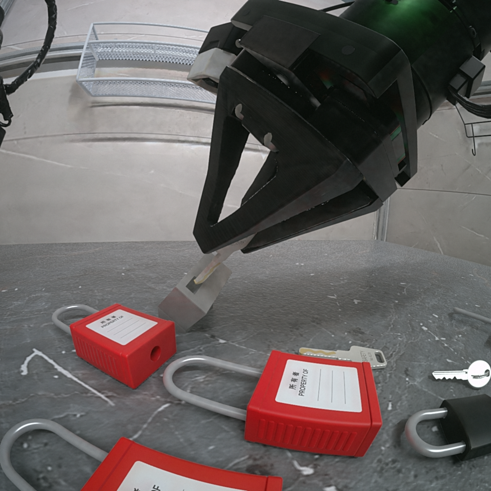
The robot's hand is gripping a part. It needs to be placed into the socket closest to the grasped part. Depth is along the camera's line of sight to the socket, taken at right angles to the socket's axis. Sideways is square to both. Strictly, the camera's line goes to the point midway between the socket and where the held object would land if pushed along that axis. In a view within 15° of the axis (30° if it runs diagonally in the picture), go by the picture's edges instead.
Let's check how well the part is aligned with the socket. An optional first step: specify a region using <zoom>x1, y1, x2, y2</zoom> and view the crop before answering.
<zoom>150, 220, 250, 320</zoom>
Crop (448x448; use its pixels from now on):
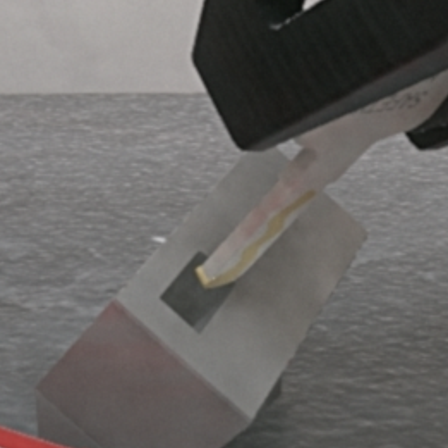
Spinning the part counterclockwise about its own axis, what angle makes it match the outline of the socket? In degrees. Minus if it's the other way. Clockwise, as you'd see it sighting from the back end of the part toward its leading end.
+27
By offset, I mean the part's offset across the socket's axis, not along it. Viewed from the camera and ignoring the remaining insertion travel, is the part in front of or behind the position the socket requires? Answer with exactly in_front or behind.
behind
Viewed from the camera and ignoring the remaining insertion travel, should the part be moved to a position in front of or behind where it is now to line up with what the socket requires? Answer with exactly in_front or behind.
in_front
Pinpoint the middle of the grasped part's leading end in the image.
[212, 279]
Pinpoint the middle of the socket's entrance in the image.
[199, 290]
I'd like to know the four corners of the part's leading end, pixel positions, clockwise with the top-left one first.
[189, 277], [226, 267], [235, 282], [198, 292]
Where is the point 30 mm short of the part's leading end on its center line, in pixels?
[340, 142]
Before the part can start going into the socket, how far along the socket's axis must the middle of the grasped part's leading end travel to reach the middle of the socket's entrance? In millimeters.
1.3 mm
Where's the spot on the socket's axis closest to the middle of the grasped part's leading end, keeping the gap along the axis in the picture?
[204, 285]
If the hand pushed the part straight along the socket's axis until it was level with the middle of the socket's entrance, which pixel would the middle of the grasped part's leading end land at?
[207, 284]
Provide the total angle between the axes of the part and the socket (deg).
2°
